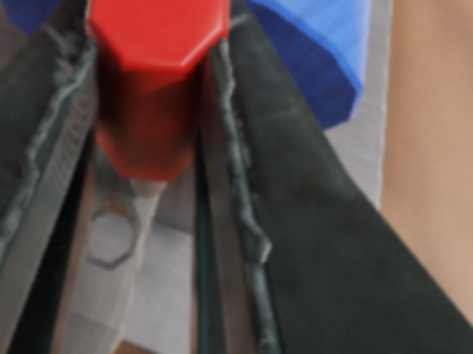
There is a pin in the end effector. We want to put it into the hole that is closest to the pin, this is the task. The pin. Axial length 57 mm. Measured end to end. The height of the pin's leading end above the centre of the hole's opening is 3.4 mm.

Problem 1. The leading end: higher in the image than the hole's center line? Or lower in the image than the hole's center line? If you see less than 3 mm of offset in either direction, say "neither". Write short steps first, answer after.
Leading end at (148, 189), hole at (109, 228)
Gap along the axis ≈ 3.4 mm
Pushed straight in, it lands at (147, 195)
Its miss has a component of 33.4 px up in the image
Scale that way ≈ 8.28 px/mm
Offset = 33.4 / 8.28 = 4.0 mm
So: higher
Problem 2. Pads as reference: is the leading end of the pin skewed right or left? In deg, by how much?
0°
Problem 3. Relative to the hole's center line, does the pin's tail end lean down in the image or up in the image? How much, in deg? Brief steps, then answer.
Leading end at (148, 189)
50 mm back along its center line: (157, 26)
If it were straight, that would be at (155, 73)
The difference has a component of 48.2 px up in the image
At about 9.99 px/mm, that's 48.2 / 9.99 = 4.8 mm
Its tail end leans asin(4.8 / 50) = 6° that way, so its leading end points down in the image
So: 6° up
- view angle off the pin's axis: 17°
